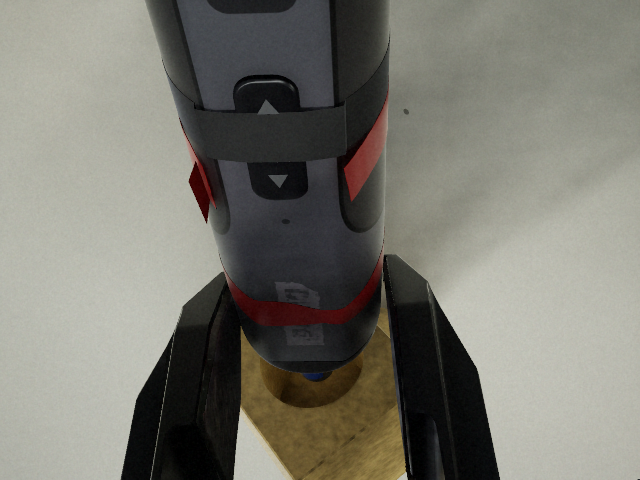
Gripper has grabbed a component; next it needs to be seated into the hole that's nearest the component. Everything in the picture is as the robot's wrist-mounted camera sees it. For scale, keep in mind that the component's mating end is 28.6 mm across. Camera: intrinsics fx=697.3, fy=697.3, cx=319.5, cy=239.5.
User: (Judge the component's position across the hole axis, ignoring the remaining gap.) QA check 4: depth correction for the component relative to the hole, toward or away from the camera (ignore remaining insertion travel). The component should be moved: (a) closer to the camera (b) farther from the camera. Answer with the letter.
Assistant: b
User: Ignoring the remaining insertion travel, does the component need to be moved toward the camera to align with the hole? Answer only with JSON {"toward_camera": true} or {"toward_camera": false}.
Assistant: {"toward_camera": false}
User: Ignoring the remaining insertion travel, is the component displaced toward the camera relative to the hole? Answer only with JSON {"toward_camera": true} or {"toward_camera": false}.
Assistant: {"toward_camera": true}
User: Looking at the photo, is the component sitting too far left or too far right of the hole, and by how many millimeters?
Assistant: Too far right, 0.9 mm
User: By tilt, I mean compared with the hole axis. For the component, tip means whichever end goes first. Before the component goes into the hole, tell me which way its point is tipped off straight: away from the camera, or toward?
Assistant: Away
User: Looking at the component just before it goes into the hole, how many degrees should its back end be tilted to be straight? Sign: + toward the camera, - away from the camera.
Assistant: -5.1°
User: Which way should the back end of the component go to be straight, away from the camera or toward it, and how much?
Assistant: Away from the camera, 5.1 degrees.
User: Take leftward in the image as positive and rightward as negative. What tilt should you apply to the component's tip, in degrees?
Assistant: -6.0°
